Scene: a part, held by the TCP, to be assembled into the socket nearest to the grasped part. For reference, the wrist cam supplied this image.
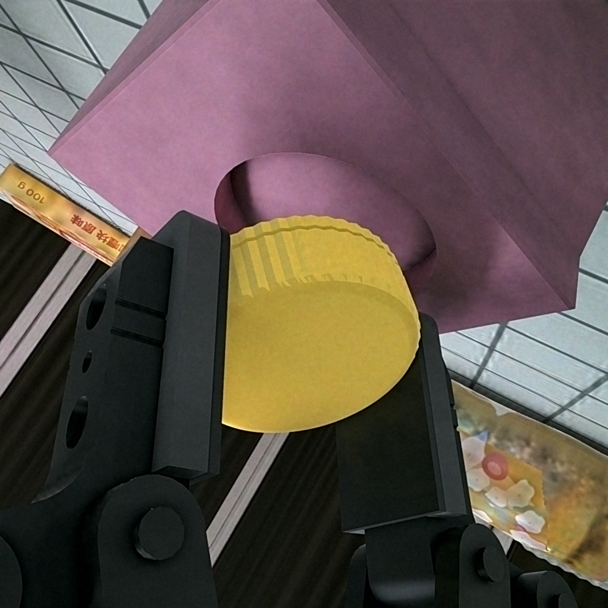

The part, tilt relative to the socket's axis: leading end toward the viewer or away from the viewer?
away
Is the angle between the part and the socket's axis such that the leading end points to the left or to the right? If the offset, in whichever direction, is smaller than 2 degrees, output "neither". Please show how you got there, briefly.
Leading end at (289,306)
10 mm back along its center line: (301,350)
If it were straight, that would be at (270,355)
The difference has a component of 26.9 px to the right
At about 6.14 px/mm, that's 26.9 / 6.14 = 4.4 mm
Its tail end leans asin(4.4 / 10) = 26° that way, so its leading end points to the left
Final answer: left
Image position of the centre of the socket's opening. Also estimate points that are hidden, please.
(321,240)
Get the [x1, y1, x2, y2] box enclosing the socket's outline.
[214, 152, 437, 307]
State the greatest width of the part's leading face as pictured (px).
232 px
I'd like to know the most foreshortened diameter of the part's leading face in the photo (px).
158 px
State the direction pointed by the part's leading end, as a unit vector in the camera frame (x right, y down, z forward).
[-0.21, -0.71, 0.67]
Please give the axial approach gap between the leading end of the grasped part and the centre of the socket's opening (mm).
15.5 mm
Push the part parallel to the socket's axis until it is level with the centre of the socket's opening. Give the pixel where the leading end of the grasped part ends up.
(315,238)
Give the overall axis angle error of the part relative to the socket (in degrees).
32 degrees
